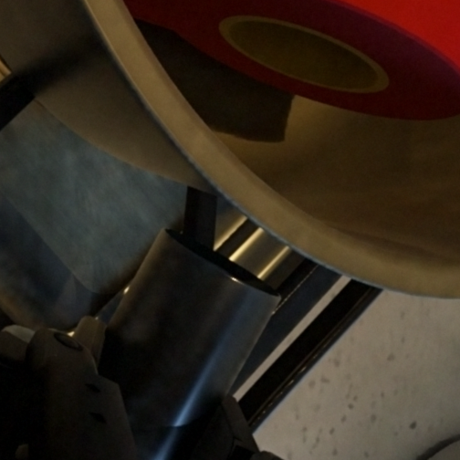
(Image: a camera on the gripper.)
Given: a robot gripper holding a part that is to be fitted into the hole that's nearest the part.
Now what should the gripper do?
Swing the part's rear end 8° right and 4° to the near side, pivoting on its leading end. Shift the part 7.9 mm to the near side. Then guide it straight in.
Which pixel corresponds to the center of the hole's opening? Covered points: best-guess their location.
(301, 56)
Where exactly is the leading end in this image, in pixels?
(221, 261)
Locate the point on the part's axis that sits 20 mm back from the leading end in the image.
(178, 337)
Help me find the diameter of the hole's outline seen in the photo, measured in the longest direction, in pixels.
157 px
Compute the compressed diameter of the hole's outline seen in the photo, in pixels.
45 px
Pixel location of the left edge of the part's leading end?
(162, 227)
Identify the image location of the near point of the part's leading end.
(217, 268)
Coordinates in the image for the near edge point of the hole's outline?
(310, 33)
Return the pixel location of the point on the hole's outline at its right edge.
(376, 83)
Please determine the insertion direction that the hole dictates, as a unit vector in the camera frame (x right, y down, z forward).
[0.38, -0.92, 0.08]
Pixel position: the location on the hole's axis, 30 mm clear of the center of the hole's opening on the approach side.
(251, 181)
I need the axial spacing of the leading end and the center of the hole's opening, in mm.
49.1 mm
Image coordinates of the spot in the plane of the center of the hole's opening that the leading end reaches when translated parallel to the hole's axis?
(298, 66)
